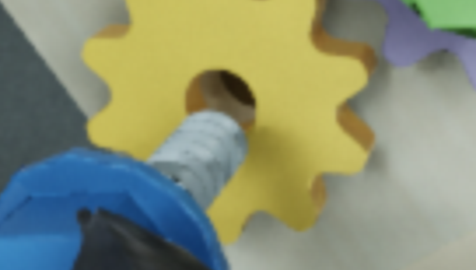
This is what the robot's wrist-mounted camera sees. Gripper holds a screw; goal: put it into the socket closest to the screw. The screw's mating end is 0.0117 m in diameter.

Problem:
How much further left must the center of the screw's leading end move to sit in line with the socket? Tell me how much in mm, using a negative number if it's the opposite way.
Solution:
5.3
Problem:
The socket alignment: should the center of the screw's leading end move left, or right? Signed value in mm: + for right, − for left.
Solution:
-5.3
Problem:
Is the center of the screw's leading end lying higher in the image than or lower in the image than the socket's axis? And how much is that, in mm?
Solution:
Higher, 0.6 mm
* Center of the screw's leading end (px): x=218, y=140
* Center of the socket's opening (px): x=219, y=105
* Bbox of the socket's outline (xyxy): [184, 69, 255, 140]
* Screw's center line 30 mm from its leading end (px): x=150, y=222
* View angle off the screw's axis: 30 degrees
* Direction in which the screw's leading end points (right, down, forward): [0.31, -0.31, 0.90]
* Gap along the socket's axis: 16.7 mm
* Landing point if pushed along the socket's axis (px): x=248, y=105
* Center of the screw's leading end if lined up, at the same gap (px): x=188, y=140
